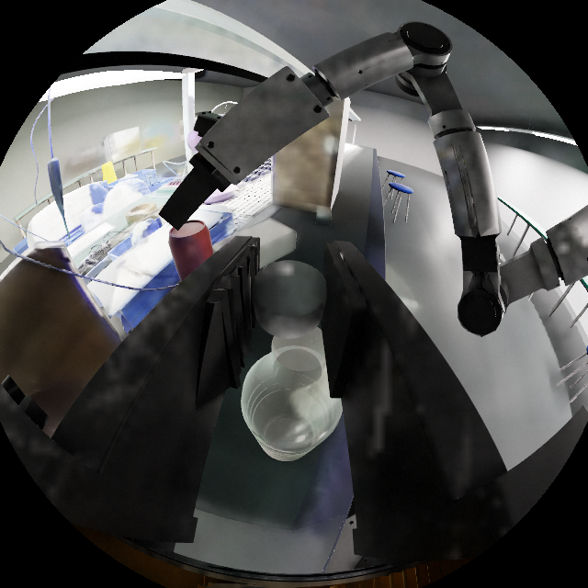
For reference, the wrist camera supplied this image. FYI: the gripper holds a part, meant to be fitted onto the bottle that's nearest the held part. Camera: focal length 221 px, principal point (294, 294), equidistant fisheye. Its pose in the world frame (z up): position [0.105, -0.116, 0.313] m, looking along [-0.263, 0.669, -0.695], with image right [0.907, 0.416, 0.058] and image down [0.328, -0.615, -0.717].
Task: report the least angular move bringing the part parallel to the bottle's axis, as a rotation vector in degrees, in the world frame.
[-7, -2, 0]
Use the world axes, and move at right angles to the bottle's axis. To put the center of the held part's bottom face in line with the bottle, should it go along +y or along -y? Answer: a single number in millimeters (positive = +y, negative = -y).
-6.6
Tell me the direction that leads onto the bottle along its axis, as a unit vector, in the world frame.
[0.00, 0.00, -1.00]
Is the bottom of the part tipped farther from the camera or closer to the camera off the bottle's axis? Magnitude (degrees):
Farther, 7 deg
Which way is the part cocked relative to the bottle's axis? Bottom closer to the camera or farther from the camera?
Farther
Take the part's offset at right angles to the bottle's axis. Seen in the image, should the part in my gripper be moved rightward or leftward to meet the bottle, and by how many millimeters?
Rightward, 5.9 mm
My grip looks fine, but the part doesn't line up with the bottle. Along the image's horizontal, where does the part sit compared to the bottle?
To the left of it.
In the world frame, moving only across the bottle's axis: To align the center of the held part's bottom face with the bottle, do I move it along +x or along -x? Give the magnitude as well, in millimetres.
+x, 8.7 mm
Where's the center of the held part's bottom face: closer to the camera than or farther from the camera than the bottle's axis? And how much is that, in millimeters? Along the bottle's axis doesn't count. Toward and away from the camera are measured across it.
Farther, 9.1 mm
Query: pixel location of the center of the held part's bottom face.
(288, 309)
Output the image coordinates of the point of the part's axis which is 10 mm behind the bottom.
(289, 292)
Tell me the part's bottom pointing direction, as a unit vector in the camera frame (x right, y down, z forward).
[-0.04, 0.63, 0.78]
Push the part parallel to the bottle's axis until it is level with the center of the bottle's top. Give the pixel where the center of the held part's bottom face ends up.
(287, 324)
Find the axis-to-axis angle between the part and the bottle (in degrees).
7 deg
